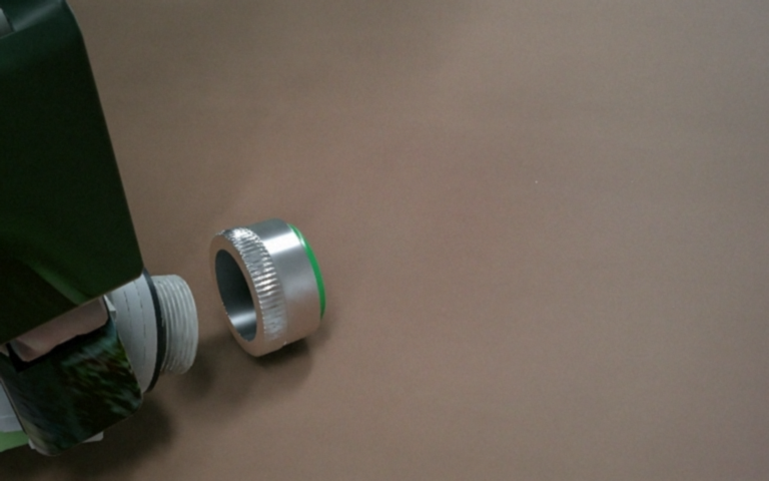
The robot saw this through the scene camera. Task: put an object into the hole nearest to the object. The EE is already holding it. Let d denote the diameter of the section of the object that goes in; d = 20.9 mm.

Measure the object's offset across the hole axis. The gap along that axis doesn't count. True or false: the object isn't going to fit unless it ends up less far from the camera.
False
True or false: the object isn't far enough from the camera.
True
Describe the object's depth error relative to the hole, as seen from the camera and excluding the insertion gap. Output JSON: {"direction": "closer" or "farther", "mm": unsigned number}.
{"direction": "closer", "mm": 6.7}
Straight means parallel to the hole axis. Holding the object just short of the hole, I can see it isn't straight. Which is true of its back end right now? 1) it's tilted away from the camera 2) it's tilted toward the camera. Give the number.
2
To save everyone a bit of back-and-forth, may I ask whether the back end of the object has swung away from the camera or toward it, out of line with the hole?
Toward
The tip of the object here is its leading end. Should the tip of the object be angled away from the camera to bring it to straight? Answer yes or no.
no
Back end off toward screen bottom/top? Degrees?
Toward screen top, 13°
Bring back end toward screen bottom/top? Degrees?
Toward screen bottom, 13°
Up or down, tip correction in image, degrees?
Up 13°
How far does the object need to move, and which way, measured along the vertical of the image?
1.9 mm toward the top
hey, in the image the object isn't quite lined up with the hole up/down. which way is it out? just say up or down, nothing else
down
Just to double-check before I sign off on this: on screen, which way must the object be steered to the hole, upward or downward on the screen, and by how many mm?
Upward, 1.9 mm
